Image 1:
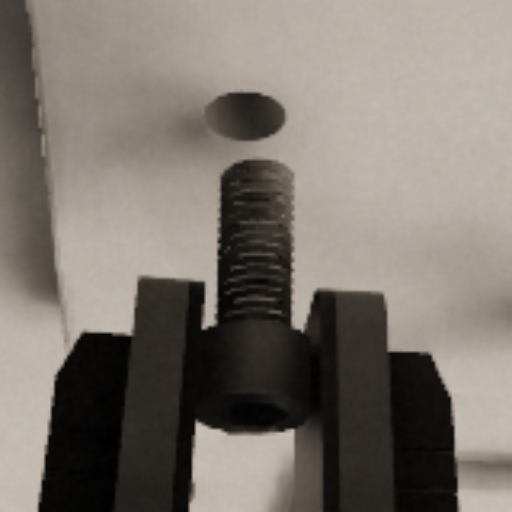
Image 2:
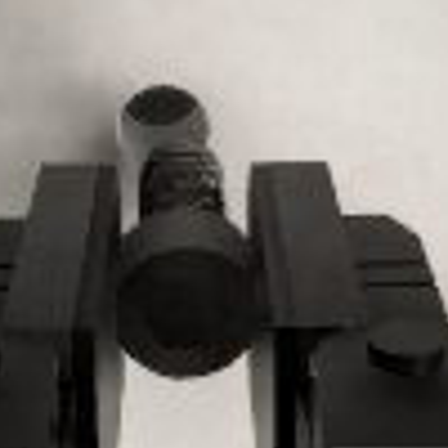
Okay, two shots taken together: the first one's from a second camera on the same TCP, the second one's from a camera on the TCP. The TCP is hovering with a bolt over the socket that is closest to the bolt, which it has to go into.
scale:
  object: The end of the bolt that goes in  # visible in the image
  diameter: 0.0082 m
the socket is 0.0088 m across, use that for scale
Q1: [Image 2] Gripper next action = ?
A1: Tilt the bolt's back end 3° toward the viewer, pivoting on its leading end. Move the bolt 1 mm to the left and 3 mm toward the viewer. Then push it straight in.
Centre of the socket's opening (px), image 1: [244, 117]
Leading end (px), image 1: [257, 176]
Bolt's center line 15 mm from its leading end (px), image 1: [254, 298]
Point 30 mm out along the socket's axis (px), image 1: [244, 362]
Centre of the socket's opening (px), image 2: [162, 129]
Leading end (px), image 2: [181, 177]
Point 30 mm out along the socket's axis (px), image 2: [171, 247]
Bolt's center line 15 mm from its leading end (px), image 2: [184, 245]
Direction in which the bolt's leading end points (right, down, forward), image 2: [-0.04, -0.41, 0.91]
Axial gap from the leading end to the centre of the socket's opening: 6 mm
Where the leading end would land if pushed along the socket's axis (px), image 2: [179, 157]
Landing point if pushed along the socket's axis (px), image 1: [257, 134]
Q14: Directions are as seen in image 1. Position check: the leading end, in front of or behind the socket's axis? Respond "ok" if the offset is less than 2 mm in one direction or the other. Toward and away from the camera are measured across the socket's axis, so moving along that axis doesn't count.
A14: Behind
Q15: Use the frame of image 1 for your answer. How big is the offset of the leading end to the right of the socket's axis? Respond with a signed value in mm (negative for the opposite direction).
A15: 1
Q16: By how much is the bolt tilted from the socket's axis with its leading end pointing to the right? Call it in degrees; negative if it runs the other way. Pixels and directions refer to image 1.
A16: 1
